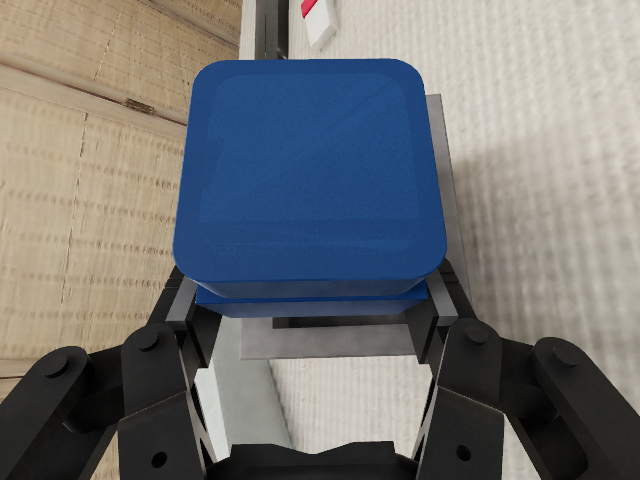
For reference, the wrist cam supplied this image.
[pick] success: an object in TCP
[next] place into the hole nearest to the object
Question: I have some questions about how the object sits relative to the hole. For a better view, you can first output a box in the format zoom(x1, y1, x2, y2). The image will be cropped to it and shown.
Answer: zoom(90, 70, 480, 460)
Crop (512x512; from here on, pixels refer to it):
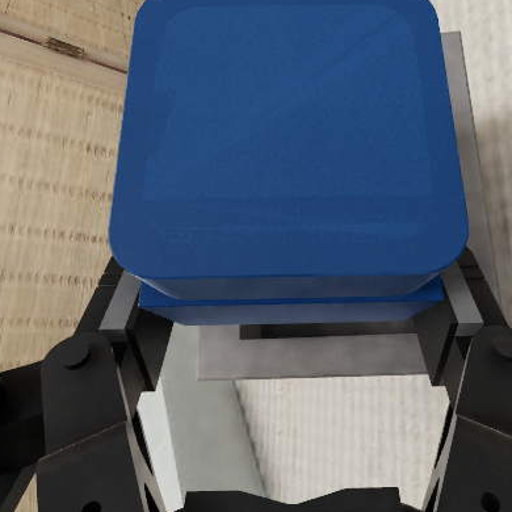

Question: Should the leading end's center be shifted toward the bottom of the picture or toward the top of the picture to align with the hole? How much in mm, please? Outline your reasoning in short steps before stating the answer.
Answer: Leading end at (292, 219), hole at (334, 236)
Gap along the axis ≈ 12.6 mm
Pushed straight in, it lands at (297, 229)
Its miss has a component of 8.1 px toward the top of the picture
Scale that way ≈ 2.93 px/mm
Offset = 8.1 / 2.93 = 2.8 mm
Answer: down, 2.8 mm

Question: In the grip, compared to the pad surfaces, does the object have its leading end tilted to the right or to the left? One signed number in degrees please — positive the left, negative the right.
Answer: 0

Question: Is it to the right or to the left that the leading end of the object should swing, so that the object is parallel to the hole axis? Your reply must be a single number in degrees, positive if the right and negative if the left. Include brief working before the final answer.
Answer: Leading end at (292, 219)
50 mm back along its center line: (288, 137)
If it were straight, that would be at (260, 152)
The difference has a component of 27.6 px to the right
At about 4.97 px/mm, that's 27.6 / 4.97 = 5.6 mm
Its tail end leans asin(5.6 / 50) = 6° that way, so its leading end points to the left
Answer: 6

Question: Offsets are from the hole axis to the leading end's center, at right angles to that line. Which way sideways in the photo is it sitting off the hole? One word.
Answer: left

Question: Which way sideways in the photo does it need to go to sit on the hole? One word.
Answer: right

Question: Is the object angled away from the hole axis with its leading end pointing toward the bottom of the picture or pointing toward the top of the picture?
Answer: down

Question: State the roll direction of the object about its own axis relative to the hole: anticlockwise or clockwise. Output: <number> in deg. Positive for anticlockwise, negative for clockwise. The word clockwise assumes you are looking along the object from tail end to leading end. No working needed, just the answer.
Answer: -1
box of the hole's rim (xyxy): [239, 139, 445, 340]
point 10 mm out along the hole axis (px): (333, 228)
